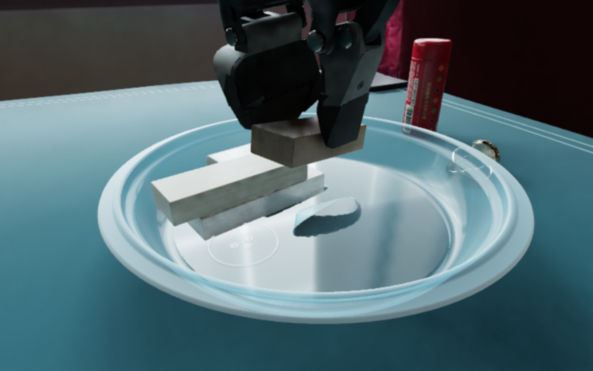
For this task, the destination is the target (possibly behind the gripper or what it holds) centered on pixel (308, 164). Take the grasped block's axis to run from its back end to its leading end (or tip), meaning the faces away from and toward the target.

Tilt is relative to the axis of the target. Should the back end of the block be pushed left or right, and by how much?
Left, 5.2°
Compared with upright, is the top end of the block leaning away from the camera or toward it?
away
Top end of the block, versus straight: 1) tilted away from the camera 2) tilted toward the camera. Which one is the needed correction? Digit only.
2
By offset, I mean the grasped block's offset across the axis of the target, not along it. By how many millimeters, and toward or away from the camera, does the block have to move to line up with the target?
18.7 mm away from the camera.
